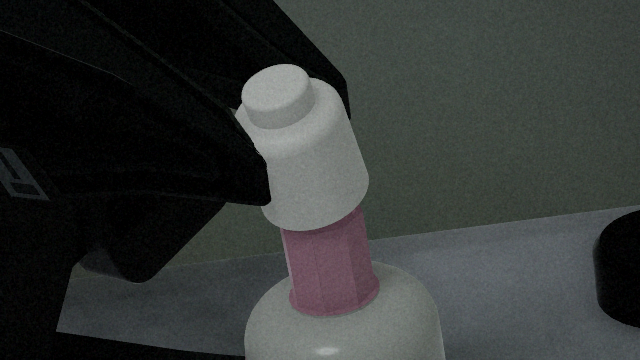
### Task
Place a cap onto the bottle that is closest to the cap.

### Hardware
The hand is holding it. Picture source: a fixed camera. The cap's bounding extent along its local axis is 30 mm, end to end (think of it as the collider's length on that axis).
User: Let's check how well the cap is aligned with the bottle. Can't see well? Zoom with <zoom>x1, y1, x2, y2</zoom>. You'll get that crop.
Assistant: <zoom>180, 0, 490, 310</zoom>
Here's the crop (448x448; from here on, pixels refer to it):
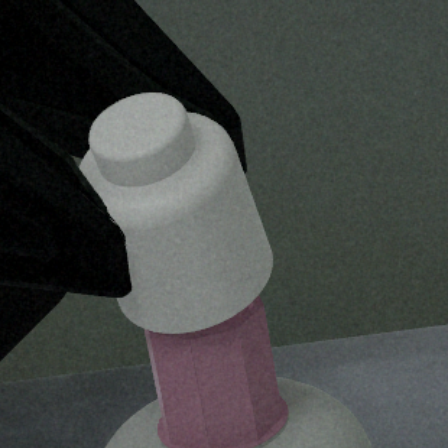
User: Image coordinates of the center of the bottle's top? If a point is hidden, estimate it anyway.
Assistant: (201, 307)
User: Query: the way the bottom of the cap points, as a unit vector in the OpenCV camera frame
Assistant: [0.27, 0.72, 0.64]
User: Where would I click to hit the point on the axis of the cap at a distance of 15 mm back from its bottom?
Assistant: (165, 200)
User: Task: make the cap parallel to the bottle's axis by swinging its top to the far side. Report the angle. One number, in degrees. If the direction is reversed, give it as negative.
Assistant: 13.8
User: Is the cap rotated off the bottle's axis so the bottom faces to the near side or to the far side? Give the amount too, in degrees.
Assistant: far side, 13.8 degrees
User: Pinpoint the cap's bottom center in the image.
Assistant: (194, 275)
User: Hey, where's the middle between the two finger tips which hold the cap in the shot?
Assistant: (167, 208)
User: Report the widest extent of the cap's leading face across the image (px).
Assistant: 162 px
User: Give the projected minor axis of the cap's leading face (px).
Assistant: 104 px
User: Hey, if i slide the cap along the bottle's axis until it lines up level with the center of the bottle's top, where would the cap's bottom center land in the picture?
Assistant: (200, 307)
